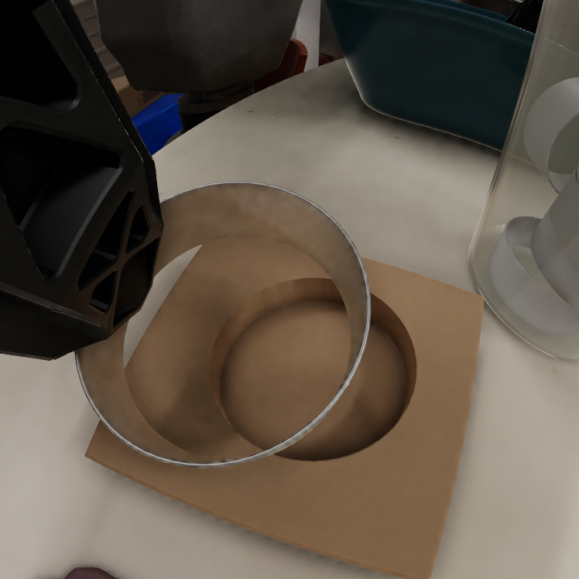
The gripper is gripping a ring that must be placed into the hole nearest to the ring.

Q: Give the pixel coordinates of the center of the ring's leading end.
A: [230, 337]
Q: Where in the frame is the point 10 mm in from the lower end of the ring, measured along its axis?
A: [218, 319]
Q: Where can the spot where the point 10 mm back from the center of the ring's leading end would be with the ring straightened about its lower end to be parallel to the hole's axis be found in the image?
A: [218, 306]
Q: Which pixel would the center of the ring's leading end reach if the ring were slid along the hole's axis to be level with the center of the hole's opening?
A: [246, 376]
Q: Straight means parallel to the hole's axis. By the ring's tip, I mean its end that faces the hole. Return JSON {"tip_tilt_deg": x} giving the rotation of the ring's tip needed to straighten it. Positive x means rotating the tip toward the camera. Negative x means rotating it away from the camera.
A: {"tip_tilt_deg": 15}
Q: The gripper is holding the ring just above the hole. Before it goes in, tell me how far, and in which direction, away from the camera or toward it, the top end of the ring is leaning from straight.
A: 15 degrees, toward the camera
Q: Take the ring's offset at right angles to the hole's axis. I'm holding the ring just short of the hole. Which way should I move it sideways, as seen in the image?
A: Right.
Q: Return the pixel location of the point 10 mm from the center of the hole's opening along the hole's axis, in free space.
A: [312, 334]
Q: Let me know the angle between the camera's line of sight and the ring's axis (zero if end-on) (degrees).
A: 21
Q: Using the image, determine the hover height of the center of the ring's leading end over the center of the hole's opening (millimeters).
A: 17.3
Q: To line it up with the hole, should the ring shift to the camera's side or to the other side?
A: the other side
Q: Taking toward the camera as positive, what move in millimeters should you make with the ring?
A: -1.5 mm
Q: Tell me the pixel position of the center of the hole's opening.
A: [313, 356]
